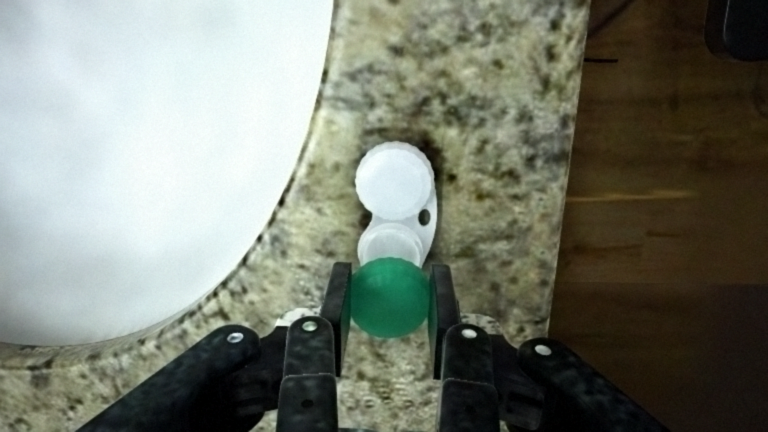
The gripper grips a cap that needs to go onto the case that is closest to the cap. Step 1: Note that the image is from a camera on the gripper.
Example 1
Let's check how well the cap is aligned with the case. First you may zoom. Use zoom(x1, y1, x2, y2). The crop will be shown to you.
zoom(280, 170, 460, 350)
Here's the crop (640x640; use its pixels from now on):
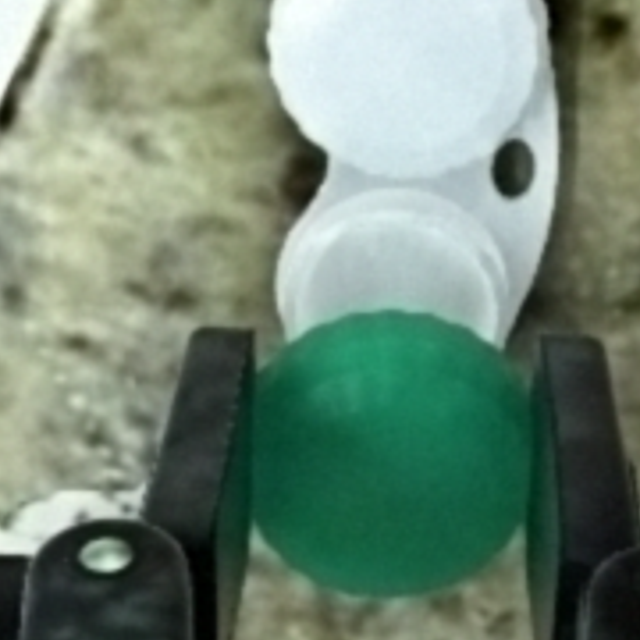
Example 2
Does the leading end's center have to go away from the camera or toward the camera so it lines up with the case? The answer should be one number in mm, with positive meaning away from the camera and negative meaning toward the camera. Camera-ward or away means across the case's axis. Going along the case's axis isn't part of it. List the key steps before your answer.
Leading end at (386, 436), case at (395, 316)
Gap along the axis ≈ 21.9 mm
Pushed straight on, it lands at (392, 347)
Its miss has a component of 31.3 px away from the camera
Scale that way ≈ 7.66 px/mm
Offset = 31.3 / 7.66 = 4.1 mm
So: -4.1
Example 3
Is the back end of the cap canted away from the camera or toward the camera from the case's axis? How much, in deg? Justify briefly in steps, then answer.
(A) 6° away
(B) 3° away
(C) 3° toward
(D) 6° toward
If it were straight, the cap would be seen about 29° from end-on
It's seen about 35° from end-on
Its back end leans 35 - 29 = 6° away from the camera, so its leading end points toward the camera
So: A
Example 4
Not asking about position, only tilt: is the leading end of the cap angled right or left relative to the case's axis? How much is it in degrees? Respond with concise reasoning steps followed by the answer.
Leading end at (386, 436)
10 mm back along its center line: (390, 494)
If it were straight, that would be at (383, 485)
The difference has a component of 7.8 px right
At about 9.93 px/mm, that's 7.8 / 9.93 = 0.8 mm
Its back end leans asin(0.8 / 10) = 5° that way, so its leading end points left
So: left, 5°
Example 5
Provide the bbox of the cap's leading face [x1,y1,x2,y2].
[235, 306, 536, 556]
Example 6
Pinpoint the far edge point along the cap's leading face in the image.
(377, 556)
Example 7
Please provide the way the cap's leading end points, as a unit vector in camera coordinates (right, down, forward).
[-0.03, -0.43, 0.90]
